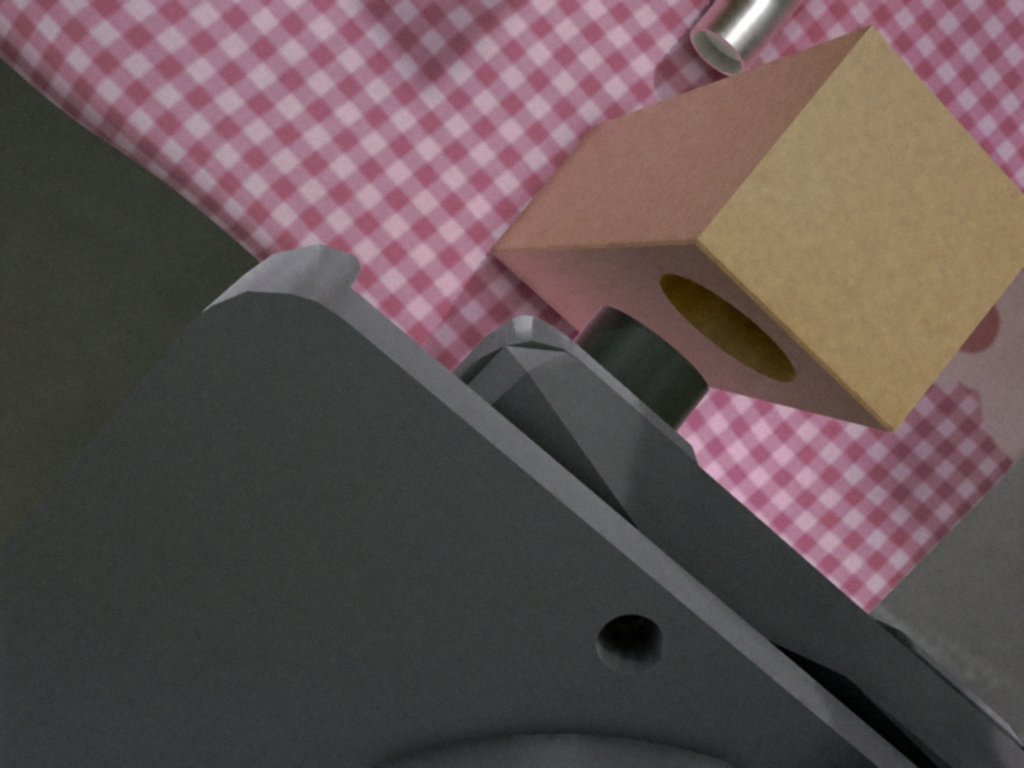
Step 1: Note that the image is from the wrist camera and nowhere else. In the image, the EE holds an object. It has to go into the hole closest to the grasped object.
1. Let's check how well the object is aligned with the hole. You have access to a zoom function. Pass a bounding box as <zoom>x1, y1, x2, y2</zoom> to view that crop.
<zoom>500, 40, 880, 420</zoom>
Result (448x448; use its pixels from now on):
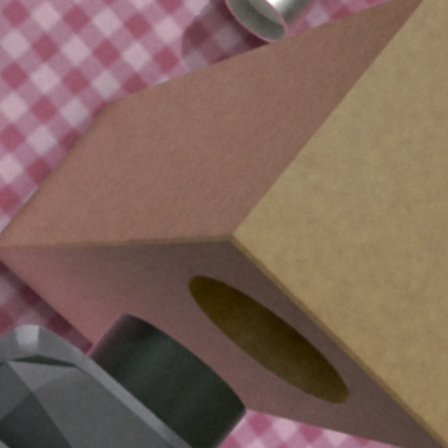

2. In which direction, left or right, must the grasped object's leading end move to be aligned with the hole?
right

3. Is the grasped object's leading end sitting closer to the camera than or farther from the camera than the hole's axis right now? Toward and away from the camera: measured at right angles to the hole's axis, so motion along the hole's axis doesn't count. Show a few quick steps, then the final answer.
Leading end at [181, 365], hole at [266, 340]
Gap along the axis ≈ 10.2 mm
Pushed straight in, it lands at [229, 305]
Its miss has a component of 4.0 px closer to the camera
Scale that way ≈ 1.86 px/mm
Offset = 4.0 / 1.86 = 2.2 mm
Answer: closer

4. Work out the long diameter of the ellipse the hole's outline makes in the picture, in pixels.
200 px

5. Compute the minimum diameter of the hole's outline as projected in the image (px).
49 px

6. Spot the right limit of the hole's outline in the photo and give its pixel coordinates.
[345, 402]

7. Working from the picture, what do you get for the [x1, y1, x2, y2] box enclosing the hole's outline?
[188, 275, 348, 403]

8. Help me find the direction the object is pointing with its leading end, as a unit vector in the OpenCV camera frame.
[0.63, -0.77, 0.09]

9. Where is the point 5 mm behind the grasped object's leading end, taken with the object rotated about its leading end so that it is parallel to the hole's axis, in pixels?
[157, 394]

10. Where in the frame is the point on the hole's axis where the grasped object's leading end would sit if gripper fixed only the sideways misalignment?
[219, 399]
